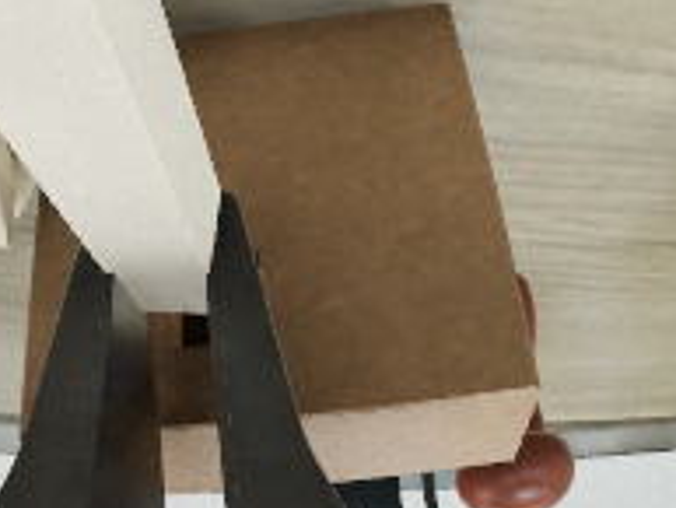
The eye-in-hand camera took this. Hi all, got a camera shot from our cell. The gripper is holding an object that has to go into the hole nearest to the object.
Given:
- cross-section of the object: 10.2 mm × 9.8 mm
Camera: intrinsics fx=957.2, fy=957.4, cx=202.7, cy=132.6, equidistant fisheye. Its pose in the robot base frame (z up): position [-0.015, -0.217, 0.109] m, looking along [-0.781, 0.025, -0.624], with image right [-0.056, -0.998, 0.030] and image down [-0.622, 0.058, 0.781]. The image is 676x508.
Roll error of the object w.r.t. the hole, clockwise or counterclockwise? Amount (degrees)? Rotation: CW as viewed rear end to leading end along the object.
Clockwise, 8.1 degrees

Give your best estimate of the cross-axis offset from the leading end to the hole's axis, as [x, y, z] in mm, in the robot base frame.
[0.0, 0.1, -7.2]

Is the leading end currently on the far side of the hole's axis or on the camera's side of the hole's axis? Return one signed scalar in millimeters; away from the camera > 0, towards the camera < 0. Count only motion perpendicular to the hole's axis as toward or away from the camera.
-7.0

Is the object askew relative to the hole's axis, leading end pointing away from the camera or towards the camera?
Away

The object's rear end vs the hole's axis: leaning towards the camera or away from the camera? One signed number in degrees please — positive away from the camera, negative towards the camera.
-11.9

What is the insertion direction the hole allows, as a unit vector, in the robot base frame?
[-0.99, -0.11, 0.00]

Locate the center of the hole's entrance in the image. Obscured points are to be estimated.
(209, 299)

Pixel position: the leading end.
(183, 270)

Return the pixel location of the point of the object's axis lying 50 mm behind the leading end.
(57, 20)

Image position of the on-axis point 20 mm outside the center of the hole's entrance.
(181, 215)

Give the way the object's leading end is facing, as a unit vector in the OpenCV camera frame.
[0.14, 0.44, 0.89]

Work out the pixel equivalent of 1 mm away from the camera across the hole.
6.7

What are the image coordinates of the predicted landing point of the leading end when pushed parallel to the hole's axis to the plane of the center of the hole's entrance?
(212, 348)
